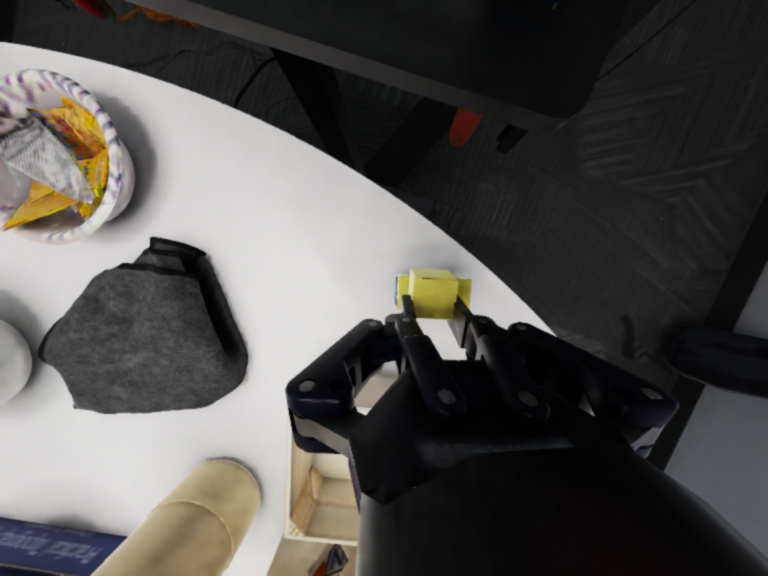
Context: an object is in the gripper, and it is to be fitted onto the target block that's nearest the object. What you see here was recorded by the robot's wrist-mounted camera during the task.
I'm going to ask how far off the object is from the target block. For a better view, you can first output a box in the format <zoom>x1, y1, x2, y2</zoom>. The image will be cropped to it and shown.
<zoom>330, 200, 510, 380</zoom>
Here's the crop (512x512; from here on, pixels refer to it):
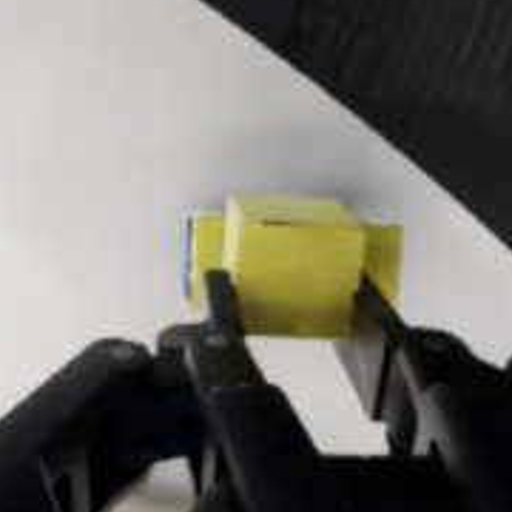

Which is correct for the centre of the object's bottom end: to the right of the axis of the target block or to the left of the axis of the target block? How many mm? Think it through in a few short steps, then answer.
Leading end at (278, 247), target block at (295, 269)
Gap along the axis ≈ 5.7 mm
Pushed straight on, it lands at (275, 245)
Its miss has a component of 21.1 px to the left
Scale that way ≈ 3.5 px/mm
Offset = 21.1 / 3.5 = 6.0 mm
Answer: left, 6.0 mm

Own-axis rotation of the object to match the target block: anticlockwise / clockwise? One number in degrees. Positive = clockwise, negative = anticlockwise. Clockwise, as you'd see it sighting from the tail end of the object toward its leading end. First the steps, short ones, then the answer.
Across its leading end, its midline runs from (223, 244) to (332, 250)
Matched to the target block, that would run from (223, 244) to (332, 250)
So it's rolled about 0°
Answer: 0

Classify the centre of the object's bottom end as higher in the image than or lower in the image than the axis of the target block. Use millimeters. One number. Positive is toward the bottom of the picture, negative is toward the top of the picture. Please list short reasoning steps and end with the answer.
Leading end at (278, 247), target block at (295, 269)
Gap along the axis ≈ 5.7 mm
Pushed straight on, it lands at (275, 245)
Its miss has a component of 23.3 px toward the top of the picture
Scale that way ≈ 3.46 px/mm
Offset = 23.3 / 3.46 = 6.7 mm
Answer: -6.7

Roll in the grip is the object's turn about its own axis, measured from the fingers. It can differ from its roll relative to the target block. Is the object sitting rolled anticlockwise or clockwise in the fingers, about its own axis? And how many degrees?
clockwise, 2 degrees

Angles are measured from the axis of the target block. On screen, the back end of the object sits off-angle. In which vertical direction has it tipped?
Down

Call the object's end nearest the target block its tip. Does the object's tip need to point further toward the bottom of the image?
Yes
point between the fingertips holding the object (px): (280, 301)
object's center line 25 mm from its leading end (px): (294, 280)
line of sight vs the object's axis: 21 degrees
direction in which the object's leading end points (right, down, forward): [0.03, -0.32, 0.95]
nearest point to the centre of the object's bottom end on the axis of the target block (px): (299, 271)
